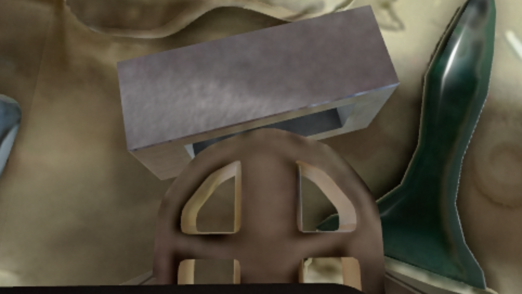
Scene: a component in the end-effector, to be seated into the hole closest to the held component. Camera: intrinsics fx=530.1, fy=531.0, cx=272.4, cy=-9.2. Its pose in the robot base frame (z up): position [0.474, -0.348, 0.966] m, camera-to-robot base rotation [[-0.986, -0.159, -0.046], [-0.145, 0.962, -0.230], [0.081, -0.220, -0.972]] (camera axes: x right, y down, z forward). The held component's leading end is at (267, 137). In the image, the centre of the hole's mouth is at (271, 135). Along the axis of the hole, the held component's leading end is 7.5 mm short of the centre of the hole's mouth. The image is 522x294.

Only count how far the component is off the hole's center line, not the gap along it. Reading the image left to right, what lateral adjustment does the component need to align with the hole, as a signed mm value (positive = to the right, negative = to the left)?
+1 mm

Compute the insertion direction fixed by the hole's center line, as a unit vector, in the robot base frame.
[0.36, -0.90, -0.26]

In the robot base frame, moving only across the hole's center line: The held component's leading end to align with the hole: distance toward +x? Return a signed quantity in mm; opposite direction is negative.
-7

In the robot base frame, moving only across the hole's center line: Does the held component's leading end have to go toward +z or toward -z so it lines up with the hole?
-z

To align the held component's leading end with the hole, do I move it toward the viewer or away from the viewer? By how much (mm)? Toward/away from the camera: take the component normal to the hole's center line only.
Away, 35 mm

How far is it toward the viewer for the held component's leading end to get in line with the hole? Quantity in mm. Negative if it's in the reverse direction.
-35

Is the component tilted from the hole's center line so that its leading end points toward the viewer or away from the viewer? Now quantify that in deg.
Toward, 3 degrees

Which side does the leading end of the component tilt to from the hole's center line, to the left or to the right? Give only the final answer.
Right

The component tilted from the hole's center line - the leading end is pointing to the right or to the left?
Right

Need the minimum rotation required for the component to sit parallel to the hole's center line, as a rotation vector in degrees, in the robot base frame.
[5, -2, 13]

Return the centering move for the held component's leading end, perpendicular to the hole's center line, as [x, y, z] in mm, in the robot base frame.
[-6.8, 7.1, -33.3]
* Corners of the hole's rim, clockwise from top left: (183, 145), (356, 102), (342, 127), (196, 165)
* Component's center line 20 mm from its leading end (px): (268, 208)
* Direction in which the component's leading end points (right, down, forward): [-0.01, -0.91, 0.41]
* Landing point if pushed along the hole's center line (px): (261, 113)
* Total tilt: 14 degrees
